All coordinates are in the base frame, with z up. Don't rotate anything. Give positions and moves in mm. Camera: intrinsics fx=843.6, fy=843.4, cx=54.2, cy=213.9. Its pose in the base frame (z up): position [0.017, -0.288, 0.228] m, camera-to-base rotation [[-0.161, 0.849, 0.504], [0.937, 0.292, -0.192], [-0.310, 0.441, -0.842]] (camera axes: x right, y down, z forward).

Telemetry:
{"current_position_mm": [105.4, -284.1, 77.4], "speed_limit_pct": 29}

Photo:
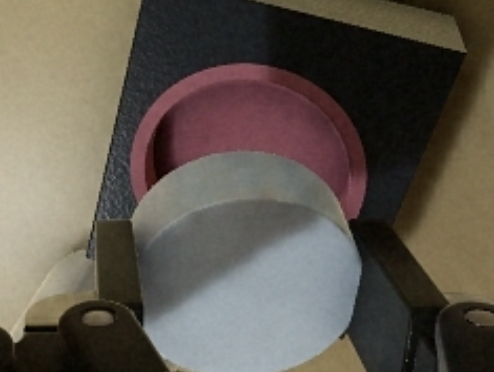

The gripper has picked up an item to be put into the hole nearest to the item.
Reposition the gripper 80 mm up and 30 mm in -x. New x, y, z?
[75.4, -284.1, 157.4]
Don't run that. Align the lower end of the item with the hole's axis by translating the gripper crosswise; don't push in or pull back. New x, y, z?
[109.1, -286.1, 77.4]
